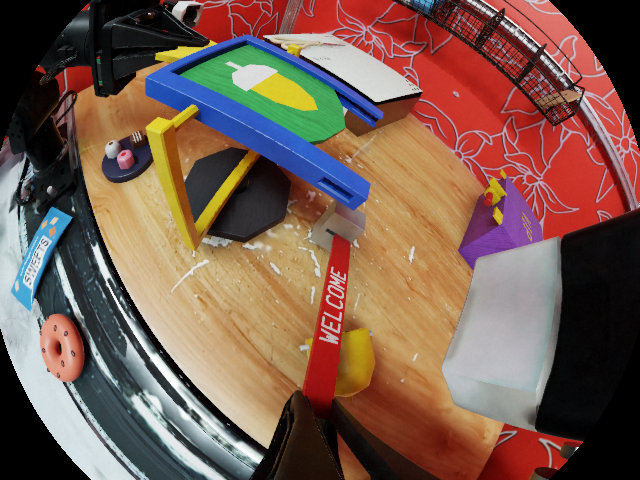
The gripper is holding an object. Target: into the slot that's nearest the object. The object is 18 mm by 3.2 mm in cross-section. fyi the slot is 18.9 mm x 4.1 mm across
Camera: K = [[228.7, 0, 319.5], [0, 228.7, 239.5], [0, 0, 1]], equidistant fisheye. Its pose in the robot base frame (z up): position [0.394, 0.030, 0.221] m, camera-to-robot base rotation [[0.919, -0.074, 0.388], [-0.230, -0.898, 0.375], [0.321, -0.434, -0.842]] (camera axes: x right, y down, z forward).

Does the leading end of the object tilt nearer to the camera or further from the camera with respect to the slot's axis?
Further
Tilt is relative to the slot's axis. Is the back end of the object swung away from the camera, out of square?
No
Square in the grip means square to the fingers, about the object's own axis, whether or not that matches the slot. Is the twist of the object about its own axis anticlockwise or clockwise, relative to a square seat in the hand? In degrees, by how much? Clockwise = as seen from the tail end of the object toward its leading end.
5 deg clockwise
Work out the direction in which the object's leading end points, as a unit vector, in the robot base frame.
[0.49, 0.79, -0.37]
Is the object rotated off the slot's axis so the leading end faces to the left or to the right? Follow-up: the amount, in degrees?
1 deg left
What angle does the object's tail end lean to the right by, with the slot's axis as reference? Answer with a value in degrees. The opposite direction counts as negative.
1
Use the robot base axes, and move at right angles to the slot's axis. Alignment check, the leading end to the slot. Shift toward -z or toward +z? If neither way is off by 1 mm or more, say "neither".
-z
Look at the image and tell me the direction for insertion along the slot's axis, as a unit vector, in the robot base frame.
[0.50, 0.83, -0.25]
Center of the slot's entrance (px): (334, 234)
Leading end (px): (342, 237)
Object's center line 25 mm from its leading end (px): (340, 254)
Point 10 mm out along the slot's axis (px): (332, 241)
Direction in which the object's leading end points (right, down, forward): [0.15, -0.58, 0.80]
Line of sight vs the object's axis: 36 deg
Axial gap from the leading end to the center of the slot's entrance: 0.0037 m
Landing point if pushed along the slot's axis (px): (342, 235)
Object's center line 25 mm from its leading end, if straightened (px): (338, 257)
